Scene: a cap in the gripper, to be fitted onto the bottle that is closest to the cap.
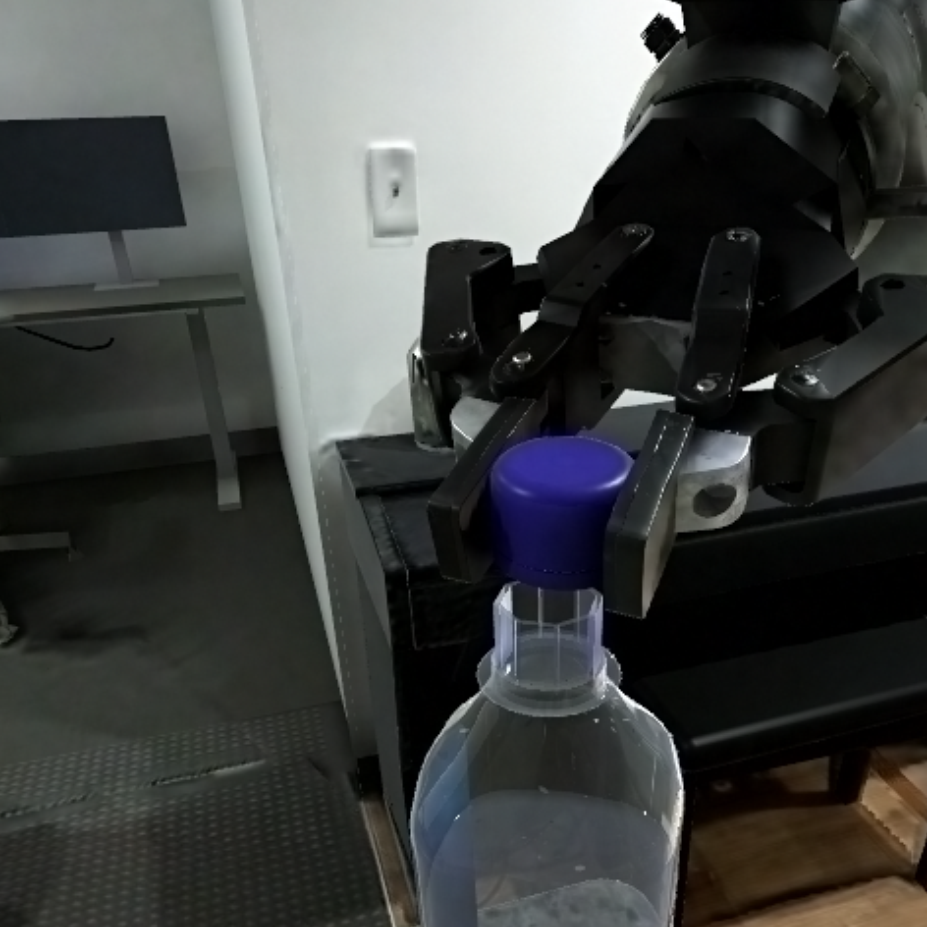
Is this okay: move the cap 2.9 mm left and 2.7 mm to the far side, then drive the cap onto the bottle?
Not yet. Tilt the cap's back end 5.4° to the far side, pivoting on its leading end. Then make that move, and push it straight on.
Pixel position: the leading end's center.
(562, 552)
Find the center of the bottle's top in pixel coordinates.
(548, 599)
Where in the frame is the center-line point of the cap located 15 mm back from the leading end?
(564, 486)
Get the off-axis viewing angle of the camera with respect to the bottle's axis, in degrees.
60.7
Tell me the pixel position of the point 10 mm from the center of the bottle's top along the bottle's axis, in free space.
(548, 557)
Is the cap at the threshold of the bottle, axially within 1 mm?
No
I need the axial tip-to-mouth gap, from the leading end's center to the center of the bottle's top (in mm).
12.7
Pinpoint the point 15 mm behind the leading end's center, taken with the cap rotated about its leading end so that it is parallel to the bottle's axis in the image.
(563, 483)
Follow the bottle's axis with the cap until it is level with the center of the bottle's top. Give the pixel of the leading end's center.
(562, 605)
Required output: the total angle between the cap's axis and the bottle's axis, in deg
5.5
